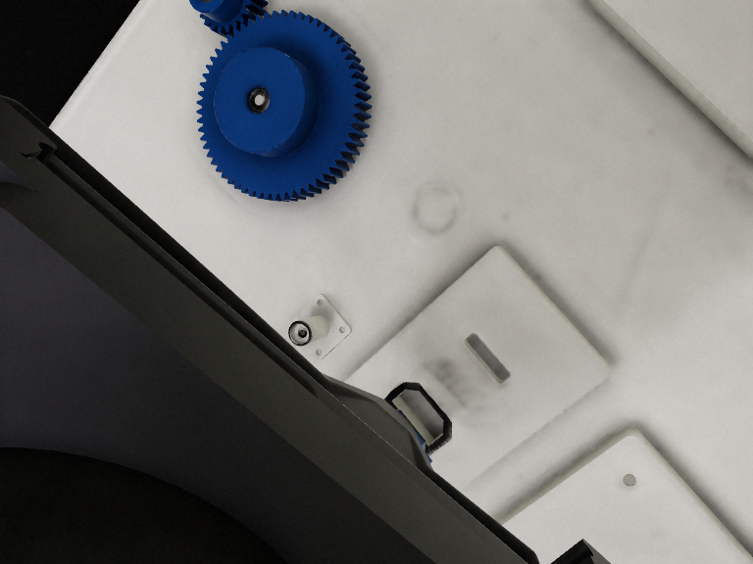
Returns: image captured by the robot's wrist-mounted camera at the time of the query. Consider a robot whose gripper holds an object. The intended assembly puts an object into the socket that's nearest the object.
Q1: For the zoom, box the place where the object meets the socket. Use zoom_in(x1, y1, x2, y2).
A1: zoom_in(350, 380, 490, 520)
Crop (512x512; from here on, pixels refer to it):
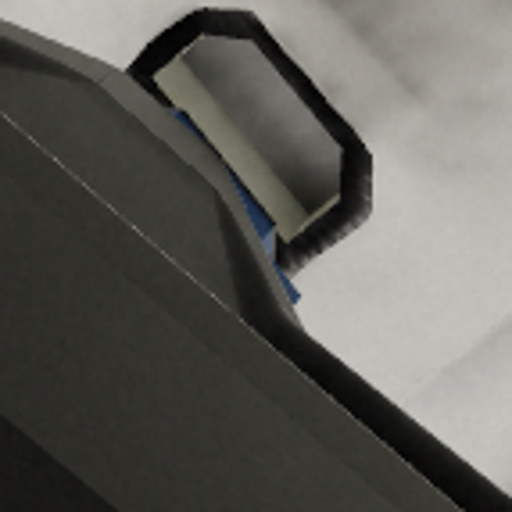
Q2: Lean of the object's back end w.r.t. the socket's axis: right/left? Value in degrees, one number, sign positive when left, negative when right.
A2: -3.8
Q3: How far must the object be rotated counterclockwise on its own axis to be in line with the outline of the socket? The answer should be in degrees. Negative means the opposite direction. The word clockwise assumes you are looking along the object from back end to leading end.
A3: -0.1
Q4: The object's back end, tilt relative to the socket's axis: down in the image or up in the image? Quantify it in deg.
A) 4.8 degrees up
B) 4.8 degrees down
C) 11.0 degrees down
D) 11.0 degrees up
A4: A
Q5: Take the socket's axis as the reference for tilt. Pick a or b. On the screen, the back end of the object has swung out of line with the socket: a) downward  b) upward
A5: b
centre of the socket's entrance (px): [256, 128]
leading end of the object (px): [188, 201]
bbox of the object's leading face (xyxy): [77, 102, 275, 318]
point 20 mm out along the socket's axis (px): [184, 196]
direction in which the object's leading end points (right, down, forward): [0.29, 0.02, 0.96]
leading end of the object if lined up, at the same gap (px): [181, 199]
